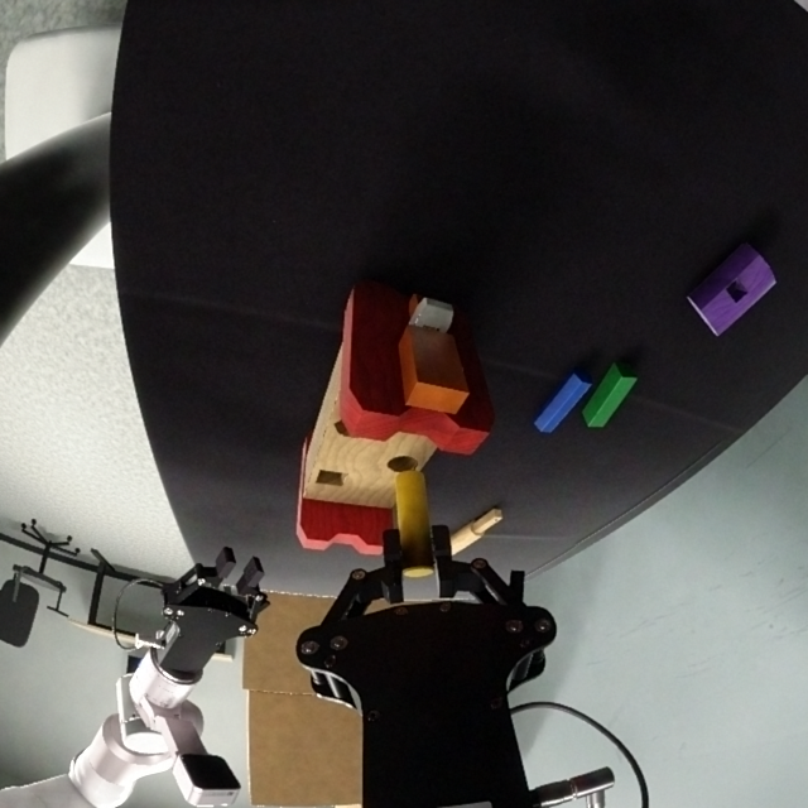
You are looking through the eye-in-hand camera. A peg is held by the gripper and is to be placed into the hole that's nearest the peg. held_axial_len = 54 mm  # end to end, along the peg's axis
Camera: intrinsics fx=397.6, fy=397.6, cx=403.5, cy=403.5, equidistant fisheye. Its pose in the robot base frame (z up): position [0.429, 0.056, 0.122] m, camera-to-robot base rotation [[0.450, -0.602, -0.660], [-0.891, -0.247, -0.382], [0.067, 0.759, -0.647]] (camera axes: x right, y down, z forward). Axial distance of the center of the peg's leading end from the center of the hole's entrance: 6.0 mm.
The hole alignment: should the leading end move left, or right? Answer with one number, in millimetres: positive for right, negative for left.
-3.3
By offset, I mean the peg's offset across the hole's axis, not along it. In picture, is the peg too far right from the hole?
Yes
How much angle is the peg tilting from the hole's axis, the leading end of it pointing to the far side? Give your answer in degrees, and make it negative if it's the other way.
-1
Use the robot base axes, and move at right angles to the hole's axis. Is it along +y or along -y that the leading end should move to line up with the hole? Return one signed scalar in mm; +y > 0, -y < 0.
+4.4
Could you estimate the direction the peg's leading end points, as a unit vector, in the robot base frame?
[0.01, 0.01, -1.00]
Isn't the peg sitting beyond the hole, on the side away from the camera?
Yes
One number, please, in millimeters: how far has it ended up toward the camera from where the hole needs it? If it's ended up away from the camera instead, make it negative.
-3.1 mm
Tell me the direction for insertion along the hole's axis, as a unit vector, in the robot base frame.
[0.00, 0.00, -1.00]
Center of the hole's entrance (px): (402, 464)
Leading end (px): (409, 476)
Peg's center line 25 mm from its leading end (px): (413, 518)
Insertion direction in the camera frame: [-0.07, -0.76, 0.65]
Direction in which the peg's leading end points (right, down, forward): [-0.07, -0.76, 0.64]
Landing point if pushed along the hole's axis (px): (408, 466)
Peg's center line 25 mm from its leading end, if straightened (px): (413, 518)
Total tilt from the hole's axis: 1°
